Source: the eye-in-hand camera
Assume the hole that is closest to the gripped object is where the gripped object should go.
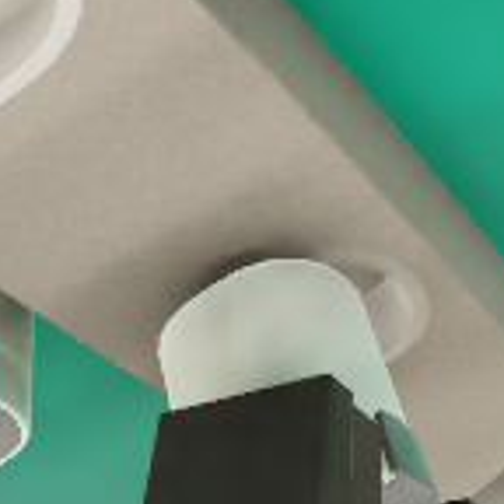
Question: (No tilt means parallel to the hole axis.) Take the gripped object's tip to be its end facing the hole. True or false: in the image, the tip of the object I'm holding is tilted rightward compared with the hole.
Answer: False
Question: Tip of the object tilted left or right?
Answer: Left
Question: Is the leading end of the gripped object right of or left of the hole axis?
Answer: left
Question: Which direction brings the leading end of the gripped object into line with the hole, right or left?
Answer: right
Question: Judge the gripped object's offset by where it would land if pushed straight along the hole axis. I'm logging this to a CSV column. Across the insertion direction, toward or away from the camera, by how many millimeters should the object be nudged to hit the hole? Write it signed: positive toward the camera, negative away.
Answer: -7
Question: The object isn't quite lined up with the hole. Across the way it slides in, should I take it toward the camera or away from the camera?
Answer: away
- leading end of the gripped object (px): [262, 333]
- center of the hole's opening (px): [311, 328]
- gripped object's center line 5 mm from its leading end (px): [270, 359]
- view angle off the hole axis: 53°
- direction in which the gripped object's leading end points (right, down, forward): [-0.22, -0.72, 0.66]
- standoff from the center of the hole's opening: 0.4 cm
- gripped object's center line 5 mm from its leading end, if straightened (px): [266, 361]
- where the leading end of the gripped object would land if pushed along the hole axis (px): [259, 309]
